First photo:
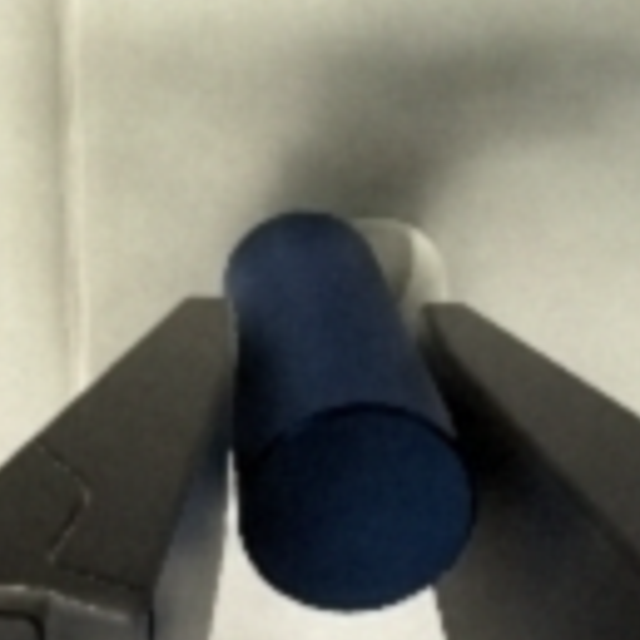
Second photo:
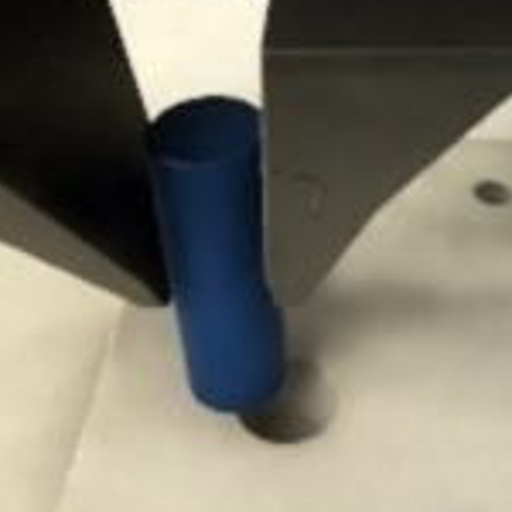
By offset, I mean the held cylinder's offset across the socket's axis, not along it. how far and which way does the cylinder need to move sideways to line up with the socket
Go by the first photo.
8 mm right
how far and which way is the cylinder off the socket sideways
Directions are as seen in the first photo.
8 mm left
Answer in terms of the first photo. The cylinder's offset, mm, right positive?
-8 mm
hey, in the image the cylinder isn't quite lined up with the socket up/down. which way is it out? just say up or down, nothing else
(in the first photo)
up
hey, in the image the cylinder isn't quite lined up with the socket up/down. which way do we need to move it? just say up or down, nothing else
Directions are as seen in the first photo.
down
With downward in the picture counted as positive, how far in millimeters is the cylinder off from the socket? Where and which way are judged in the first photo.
-2 mm
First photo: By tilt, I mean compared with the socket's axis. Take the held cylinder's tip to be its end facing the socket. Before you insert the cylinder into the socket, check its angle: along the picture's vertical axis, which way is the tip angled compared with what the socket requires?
Up
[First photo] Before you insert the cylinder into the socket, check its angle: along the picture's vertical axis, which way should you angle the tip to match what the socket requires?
Down
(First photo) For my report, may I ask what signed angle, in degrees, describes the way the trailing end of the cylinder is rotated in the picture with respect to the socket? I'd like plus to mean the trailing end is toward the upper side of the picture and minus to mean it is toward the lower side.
-3°
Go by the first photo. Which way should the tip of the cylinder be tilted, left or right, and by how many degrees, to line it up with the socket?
Left, 5 degrees
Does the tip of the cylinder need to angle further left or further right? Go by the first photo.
Further left
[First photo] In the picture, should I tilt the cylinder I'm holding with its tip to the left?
Yes
